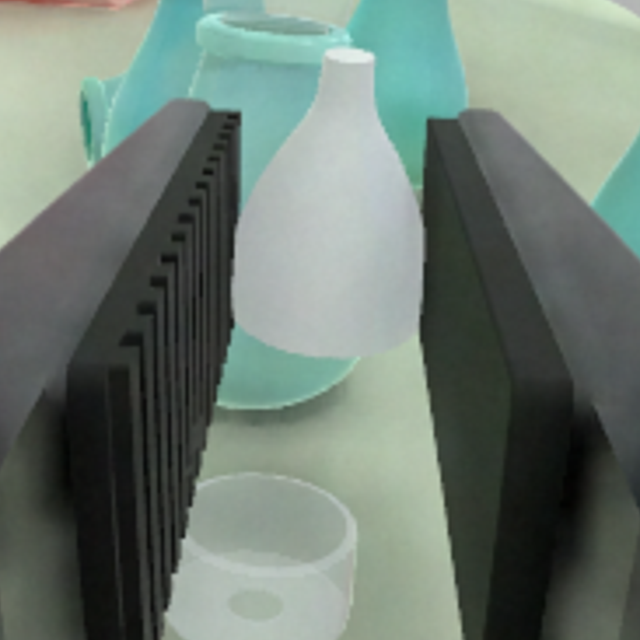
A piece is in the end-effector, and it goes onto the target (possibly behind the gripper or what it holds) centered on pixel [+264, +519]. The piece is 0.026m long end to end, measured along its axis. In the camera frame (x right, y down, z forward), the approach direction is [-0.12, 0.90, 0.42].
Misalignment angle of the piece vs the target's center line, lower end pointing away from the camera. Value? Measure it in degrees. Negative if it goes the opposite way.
7

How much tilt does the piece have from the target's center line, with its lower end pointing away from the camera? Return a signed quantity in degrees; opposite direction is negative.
7

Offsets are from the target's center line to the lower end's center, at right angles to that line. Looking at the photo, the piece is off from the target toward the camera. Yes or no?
No

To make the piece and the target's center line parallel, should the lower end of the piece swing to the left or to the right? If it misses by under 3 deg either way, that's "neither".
neither

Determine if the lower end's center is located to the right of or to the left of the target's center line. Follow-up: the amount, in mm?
right, 3.6 mm

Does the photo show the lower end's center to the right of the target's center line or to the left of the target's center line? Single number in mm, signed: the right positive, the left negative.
3.6

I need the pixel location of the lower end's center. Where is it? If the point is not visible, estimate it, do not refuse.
[325, 306]

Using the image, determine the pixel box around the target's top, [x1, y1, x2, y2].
[169, 470, 357, 575]

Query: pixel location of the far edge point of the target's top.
[270, 471]

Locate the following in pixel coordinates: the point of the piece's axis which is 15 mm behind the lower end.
[339, 167]

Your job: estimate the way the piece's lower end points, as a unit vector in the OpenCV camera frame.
[-0.09, 0.84, 0.53]

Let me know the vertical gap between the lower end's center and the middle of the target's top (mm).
20.8 mm

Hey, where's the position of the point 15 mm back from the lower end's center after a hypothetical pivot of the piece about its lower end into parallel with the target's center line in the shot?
[342, 161]

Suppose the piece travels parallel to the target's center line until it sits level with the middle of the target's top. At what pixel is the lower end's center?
[303, 485]

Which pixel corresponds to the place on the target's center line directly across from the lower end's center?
[284, 332]
